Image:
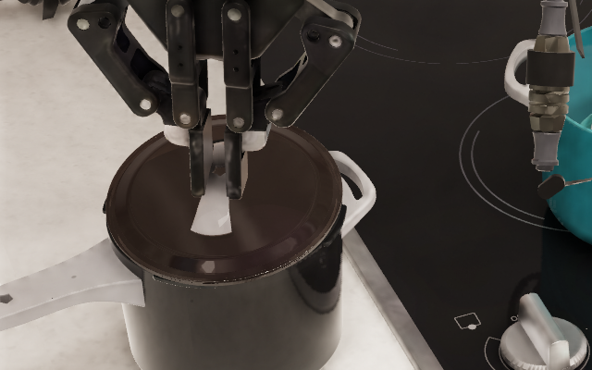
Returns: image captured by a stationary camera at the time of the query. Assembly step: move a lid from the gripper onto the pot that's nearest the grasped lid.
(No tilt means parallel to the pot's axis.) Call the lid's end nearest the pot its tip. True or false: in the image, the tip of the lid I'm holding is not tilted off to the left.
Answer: True
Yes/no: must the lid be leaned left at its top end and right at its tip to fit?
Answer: no
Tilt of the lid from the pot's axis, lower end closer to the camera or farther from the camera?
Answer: farther
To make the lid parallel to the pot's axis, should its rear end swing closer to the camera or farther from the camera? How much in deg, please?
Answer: 7° farther
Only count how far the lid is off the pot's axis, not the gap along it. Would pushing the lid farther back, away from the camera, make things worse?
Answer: No
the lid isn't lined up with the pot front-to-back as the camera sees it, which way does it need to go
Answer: back, away from the camera
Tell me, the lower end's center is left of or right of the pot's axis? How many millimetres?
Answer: 1 mm right
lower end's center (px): [224, 203]
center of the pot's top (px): [224, 207]
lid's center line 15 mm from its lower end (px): [221, 180]
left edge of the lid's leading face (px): [110, 217]
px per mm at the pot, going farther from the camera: 1.3
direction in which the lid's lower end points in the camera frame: [0.08, 0.72, 0.69]
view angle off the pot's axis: 53°
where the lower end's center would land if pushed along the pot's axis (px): [226, 217]
